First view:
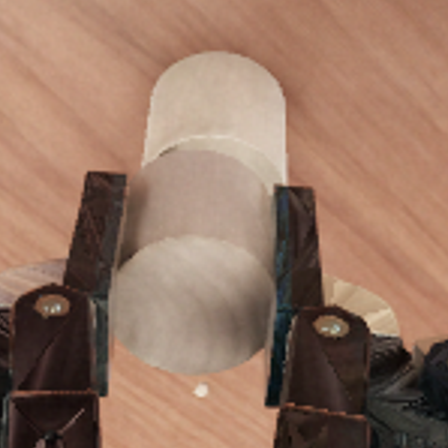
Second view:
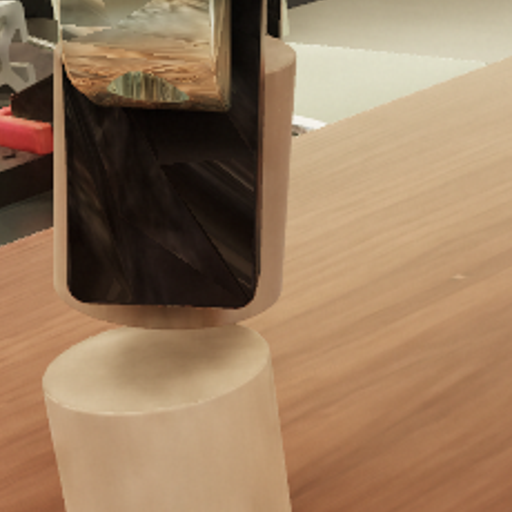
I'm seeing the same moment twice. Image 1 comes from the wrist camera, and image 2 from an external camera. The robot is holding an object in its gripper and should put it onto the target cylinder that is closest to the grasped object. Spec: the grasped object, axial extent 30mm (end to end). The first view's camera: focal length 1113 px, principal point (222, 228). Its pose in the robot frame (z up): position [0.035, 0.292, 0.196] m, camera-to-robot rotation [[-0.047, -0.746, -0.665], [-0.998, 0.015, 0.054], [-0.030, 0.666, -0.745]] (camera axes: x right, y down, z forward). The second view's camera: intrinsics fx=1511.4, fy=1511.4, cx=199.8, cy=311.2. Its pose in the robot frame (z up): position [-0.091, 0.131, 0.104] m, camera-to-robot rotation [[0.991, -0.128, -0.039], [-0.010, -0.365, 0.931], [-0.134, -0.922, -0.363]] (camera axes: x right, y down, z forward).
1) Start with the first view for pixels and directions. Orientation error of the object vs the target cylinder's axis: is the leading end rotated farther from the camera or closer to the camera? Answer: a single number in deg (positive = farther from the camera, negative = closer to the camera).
9.5

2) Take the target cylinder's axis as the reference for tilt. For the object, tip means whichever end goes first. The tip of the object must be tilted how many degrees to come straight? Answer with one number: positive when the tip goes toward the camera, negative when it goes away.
+9.5°

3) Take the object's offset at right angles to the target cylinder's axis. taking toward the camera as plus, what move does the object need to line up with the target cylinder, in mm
-2.6 mm
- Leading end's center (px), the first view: (196, 215)
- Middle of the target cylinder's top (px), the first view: (212, 196)
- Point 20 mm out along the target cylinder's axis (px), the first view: (208, 266)
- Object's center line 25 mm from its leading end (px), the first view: (192, 293)
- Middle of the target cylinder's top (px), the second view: (155, 361)
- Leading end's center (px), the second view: (168, 284)
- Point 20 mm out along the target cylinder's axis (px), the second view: (131, 210)
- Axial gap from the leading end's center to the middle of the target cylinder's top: 9.0 mm
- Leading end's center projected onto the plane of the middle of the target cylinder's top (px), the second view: (178, 350)
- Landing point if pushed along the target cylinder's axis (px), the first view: (198, 184)
